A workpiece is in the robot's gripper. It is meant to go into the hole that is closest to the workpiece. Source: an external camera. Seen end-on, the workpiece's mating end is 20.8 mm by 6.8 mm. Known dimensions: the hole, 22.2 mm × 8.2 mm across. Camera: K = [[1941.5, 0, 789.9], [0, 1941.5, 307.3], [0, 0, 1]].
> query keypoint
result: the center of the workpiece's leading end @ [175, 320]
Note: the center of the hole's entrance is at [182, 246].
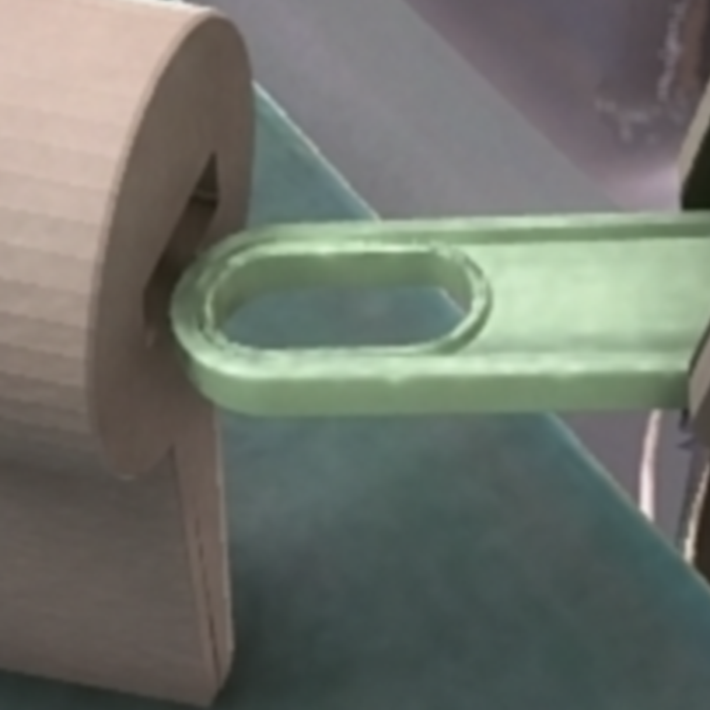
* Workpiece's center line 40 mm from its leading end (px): [586, 311]
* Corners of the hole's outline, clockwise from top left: [215, 146], [219, 202], [148, 352], [140, 295]
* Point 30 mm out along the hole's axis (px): [472, 303]
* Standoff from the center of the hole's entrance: 3.1 mm
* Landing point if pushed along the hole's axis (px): [144, 314]
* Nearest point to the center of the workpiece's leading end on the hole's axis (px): [212, 252]
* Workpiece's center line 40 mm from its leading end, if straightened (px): [577, 398]
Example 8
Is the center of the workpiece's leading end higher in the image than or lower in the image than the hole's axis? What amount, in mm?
Lower, 7.4 mm
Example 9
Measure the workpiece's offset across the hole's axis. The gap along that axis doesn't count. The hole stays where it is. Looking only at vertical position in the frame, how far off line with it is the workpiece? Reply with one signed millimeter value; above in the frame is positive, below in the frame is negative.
-7.4 mm
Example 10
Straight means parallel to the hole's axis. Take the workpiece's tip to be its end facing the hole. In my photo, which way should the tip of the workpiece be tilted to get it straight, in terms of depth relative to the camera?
Away from the camera
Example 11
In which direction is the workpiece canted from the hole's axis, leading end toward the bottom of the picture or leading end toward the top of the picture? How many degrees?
Down, 12 degrees
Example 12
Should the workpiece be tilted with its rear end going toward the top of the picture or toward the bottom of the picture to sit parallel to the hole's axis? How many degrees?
Down, 12 degrees
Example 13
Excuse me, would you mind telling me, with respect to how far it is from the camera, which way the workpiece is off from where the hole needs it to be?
Too near the camera
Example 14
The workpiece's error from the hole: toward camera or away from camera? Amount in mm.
Toward camera, 8.1 mm.
